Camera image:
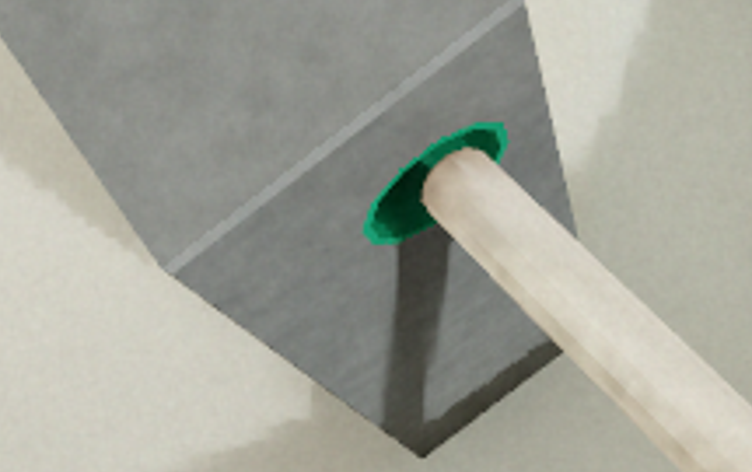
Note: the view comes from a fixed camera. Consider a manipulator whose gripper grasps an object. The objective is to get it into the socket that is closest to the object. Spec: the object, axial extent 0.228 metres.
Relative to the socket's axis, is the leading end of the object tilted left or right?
Left
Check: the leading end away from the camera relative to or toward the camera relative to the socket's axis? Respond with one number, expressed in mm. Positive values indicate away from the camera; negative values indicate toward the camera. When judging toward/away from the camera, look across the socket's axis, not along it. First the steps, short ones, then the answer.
Leading end at (450, 176), socket at (436, 185)
Gap along the axis ≈ 1.6 mm
Pushed straight in, it lands at (435, 158)
Its miss has a component of 21.5 px toward the camera
Scale that way ≈ 5.64 px/mm
Offset = 21.5 / 5.64 = 3.8 mm
=> -3.8
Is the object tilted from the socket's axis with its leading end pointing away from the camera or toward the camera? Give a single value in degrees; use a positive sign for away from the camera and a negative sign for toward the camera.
14
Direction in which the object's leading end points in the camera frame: [-0.55, -0.63, 0.54]
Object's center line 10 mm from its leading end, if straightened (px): (544, 293)
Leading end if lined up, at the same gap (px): (450, 202)
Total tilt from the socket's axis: 15°
